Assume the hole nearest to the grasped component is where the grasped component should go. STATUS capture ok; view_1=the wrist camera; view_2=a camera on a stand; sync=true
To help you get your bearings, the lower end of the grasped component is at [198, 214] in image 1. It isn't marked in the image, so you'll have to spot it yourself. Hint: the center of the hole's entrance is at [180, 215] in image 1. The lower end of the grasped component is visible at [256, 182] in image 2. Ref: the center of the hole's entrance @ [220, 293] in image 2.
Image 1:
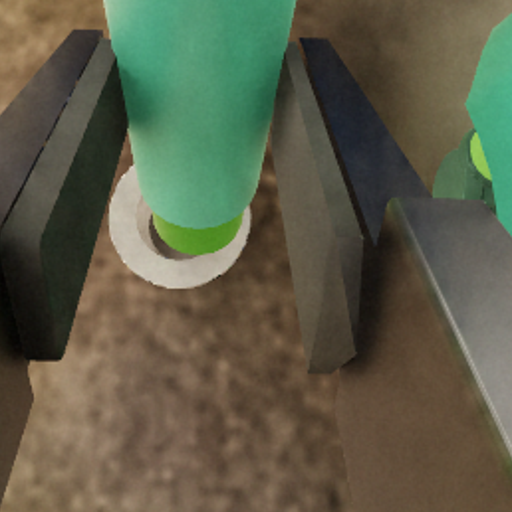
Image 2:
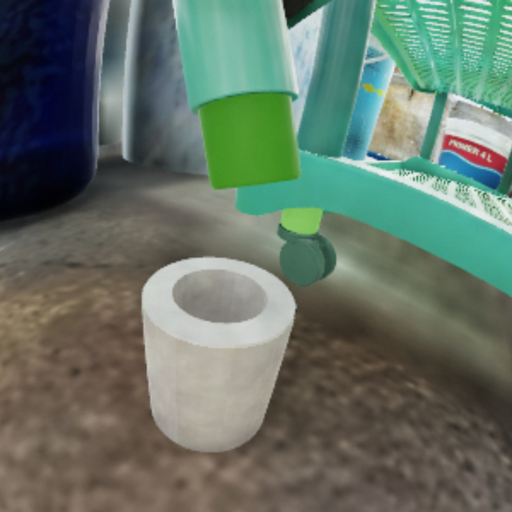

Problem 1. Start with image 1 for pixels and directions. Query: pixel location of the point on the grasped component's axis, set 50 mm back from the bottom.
[199, 64]
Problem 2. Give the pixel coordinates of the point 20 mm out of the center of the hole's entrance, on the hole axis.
[177, 207]
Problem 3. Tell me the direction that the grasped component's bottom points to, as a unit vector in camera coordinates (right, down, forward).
[-0.04, 0.52, 0.85]
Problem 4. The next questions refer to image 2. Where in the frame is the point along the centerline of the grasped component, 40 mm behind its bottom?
[230, 18]
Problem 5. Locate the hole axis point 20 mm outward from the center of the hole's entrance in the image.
[229, 218]
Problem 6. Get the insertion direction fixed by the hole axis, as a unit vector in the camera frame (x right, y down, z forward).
[-0.15, 0.77, 0.62]
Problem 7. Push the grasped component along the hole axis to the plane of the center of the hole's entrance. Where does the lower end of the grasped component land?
[238, 289]
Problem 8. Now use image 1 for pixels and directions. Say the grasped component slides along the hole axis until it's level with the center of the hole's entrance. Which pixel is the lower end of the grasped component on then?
[198, 224]
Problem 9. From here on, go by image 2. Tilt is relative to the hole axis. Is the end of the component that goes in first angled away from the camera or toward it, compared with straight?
toward
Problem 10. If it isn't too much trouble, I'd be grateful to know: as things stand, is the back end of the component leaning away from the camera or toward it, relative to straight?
Away
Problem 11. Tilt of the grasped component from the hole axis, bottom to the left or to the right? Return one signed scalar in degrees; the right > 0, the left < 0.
16.8
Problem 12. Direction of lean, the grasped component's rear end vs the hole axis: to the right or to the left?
Left
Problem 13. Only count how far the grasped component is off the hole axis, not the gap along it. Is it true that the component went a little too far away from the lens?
Yes
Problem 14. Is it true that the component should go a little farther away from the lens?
No
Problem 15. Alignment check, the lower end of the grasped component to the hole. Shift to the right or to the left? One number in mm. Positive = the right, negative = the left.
-5
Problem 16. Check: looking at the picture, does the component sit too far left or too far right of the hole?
Too far right
